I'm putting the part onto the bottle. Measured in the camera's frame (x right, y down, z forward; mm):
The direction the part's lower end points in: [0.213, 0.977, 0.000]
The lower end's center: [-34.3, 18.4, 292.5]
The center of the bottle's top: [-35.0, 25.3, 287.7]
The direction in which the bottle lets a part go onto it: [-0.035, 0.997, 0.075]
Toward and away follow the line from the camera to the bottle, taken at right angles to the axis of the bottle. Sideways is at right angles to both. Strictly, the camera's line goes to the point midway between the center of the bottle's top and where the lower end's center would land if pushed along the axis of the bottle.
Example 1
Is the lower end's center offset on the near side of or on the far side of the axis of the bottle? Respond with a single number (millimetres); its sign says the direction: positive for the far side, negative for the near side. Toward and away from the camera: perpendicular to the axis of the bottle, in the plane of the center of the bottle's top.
5.2
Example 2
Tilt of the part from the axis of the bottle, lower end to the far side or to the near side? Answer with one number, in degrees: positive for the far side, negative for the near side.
-6
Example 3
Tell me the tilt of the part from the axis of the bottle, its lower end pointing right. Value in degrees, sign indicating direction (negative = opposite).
14
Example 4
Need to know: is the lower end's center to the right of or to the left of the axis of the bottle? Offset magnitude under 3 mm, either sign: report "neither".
neither
